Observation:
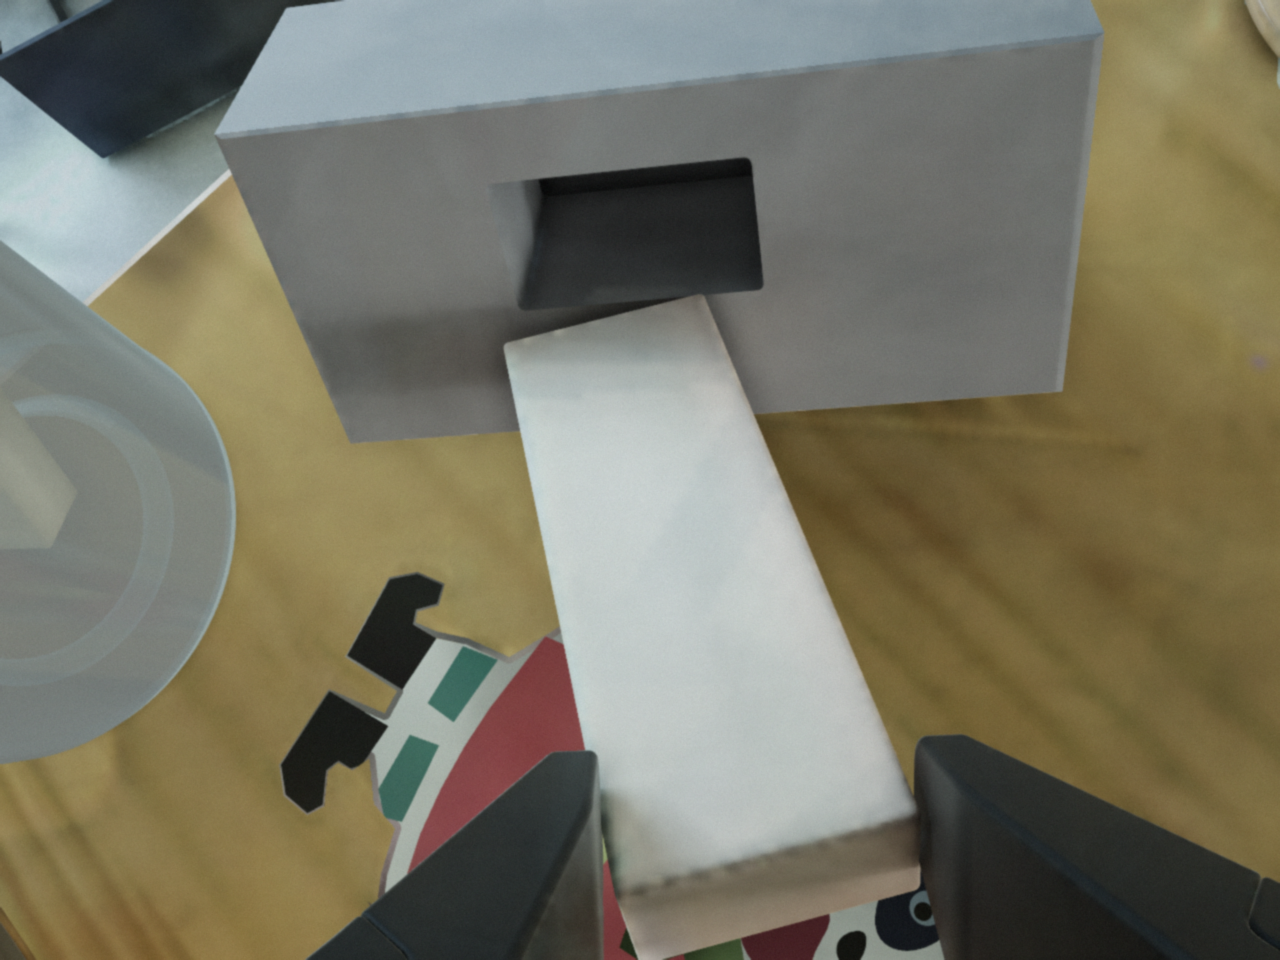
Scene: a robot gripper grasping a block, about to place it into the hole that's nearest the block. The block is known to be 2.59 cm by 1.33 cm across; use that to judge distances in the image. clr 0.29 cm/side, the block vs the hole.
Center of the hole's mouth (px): [628, 238]
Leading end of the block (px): [611, 356]
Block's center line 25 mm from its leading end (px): [652, 488]
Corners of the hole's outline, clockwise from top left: [484, 184], [750, 156], [764, 289], [519, 311]
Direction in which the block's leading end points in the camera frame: [-0.20, -0.67, 0.71]
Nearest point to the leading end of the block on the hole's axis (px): [625, 260]
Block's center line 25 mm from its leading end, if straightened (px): [595, 498]
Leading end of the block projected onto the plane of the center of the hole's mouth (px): [614, 334]
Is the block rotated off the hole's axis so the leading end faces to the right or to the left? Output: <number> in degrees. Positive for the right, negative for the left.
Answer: -14
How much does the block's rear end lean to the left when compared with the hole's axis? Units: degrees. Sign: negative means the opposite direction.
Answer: -14
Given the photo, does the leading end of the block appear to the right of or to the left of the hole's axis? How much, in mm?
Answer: 0.4 mm left
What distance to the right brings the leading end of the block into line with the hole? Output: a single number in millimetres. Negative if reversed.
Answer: +0.4
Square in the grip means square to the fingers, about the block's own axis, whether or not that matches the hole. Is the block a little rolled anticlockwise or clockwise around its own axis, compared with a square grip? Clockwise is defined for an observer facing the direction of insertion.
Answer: Anticlockwise
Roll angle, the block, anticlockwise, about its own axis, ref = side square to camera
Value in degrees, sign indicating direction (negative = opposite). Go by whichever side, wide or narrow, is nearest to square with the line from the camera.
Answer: -4
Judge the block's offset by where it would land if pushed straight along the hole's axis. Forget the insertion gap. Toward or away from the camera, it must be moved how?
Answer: Toward the camera
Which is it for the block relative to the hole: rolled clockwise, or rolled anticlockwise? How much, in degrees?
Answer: 0°
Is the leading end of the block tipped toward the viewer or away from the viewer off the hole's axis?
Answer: Away
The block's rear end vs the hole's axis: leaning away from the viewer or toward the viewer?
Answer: Toward
